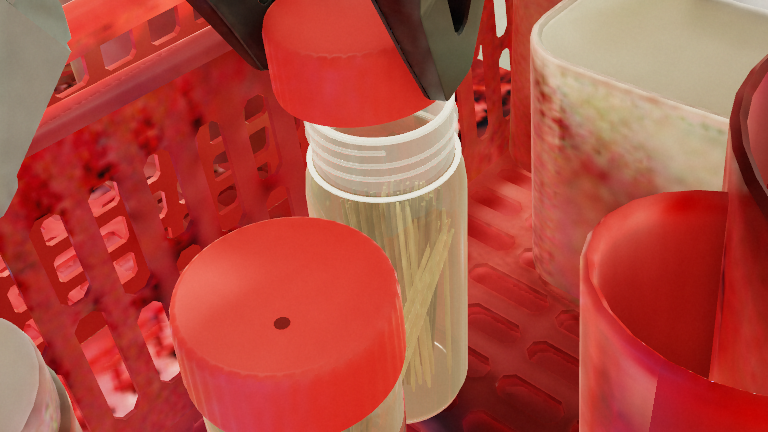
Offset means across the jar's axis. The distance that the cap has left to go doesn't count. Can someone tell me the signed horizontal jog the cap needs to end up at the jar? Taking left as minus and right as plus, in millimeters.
+2.7 mm
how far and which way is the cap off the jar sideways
2.7 mm left
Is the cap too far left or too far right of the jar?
left
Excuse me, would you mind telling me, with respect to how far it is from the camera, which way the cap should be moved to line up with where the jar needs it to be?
Nearer the camera
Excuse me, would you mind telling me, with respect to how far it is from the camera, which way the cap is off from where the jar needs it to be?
Too far from the camera
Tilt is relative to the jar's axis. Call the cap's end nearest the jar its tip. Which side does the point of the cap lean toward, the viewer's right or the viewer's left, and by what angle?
The viewer's right, 3.6°
